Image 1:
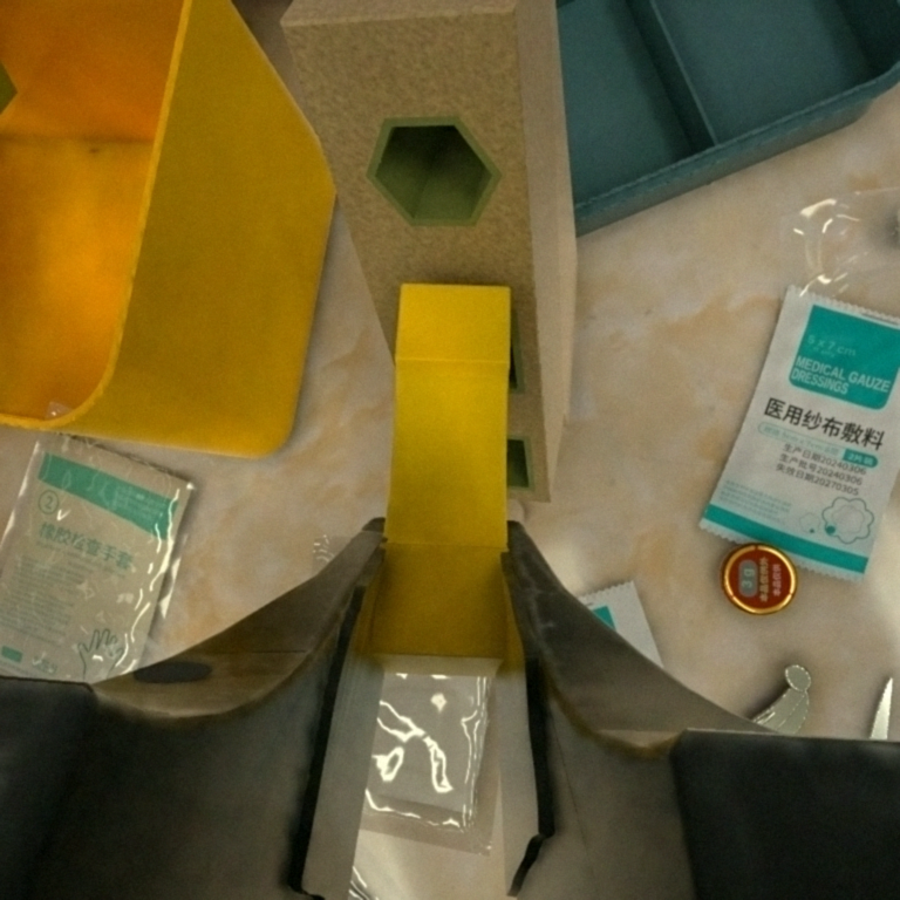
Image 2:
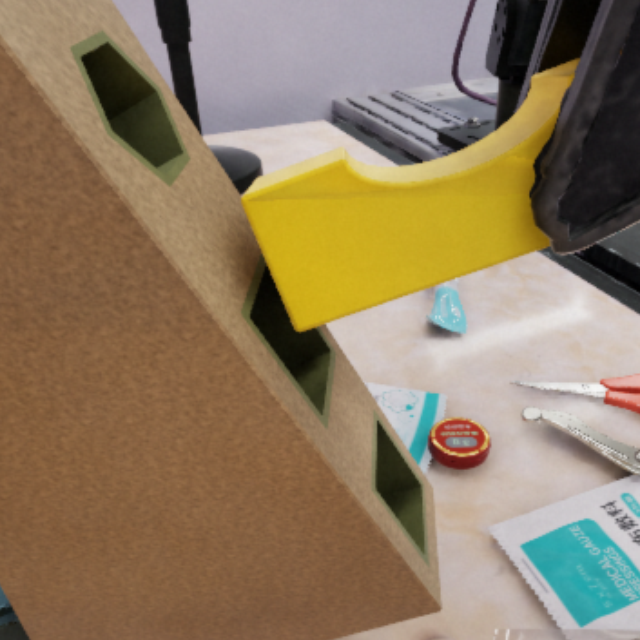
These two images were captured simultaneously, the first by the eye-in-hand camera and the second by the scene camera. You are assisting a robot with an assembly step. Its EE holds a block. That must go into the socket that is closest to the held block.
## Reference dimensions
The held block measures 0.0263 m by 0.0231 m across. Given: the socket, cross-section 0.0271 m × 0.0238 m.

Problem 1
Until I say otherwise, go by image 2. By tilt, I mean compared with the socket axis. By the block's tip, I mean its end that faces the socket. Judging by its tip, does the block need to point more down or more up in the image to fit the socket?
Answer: down

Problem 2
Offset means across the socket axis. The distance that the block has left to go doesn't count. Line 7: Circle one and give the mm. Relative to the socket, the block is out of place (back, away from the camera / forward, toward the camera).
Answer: Forward, toward the camera, 6 mm

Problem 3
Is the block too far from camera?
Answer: No

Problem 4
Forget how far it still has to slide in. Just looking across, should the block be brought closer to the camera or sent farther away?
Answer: farther away

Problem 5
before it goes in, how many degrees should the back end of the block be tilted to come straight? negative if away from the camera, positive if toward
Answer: +11°

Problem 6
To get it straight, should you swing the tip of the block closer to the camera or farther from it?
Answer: farther

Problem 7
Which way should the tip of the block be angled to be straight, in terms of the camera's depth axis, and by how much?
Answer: Away from the camera, 11°

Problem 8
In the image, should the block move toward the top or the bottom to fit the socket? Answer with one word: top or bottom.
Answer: bottom
